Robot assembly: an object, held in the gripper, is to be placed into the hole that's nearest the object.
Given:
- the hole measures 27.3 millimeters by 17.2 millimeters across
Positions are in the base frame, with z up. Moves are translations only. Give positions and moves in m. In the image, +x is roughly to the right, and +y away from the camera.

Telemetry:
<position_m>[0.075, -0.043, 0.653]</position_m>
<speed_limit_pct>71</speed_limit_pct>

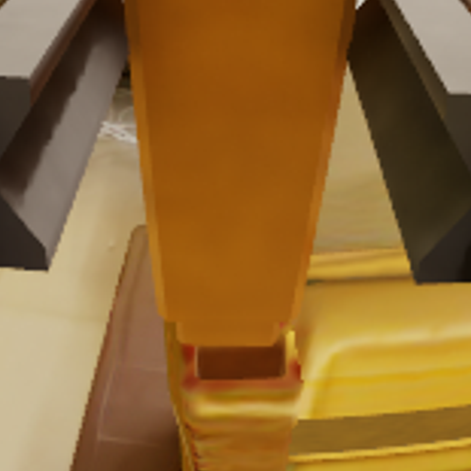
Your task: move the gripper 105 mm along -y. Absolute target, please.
[0.075, -0.148, 0.653]
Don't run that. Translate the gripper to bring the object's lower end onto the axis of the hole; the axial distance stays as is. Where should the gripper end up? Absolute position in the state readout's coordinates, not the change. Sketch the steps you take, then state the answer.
Now at [0.075, -0.043, 0.653]
Move by [0.004, 0.006, 0.000]
x: 0.075 + 0.004 = 0.079
y: -0.043 + 0.006 = -0.037
z: 0.653 + 0.000 = 0.653
So: [0.079, -0.037, 0.653]
